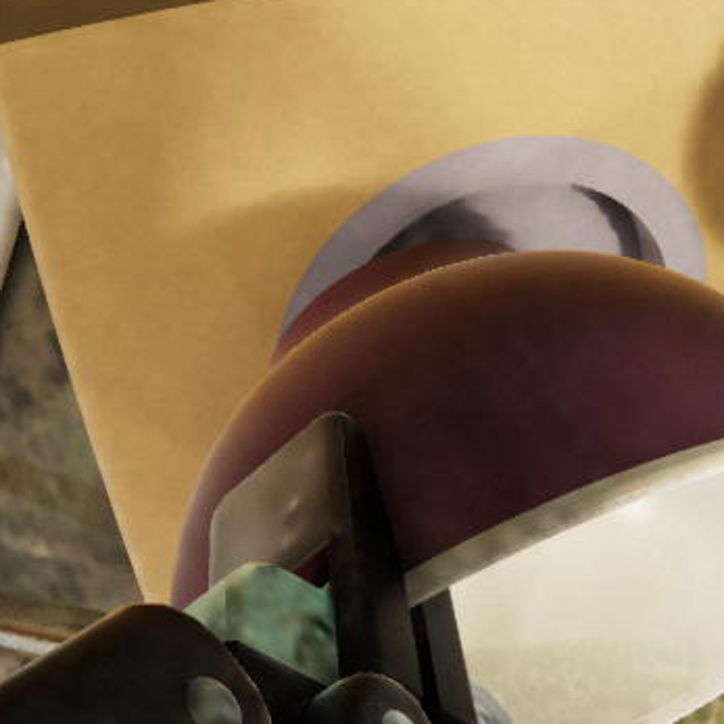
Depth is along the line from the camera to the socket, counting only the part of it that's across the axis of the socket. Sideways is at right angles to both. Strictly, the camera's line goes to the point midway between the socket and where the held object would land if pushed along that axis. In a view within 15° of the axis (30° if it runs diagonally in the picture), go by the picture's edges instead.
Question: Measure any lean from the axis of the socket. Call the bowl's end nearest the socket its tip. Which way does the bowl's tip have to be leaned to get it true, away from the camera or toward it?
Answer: Away
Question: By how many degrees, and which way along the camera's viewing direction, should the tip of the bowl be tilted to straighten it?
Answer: 13.9° away from the camera
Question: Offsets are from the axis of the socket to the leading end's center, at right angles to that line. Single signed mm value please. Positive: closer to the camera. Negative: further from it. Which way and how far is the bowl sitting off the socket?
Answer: 17.7
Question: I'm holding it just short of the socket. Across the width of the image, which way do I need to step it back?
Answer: To the right.
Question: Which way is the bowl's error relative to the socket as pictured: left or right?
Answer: Left
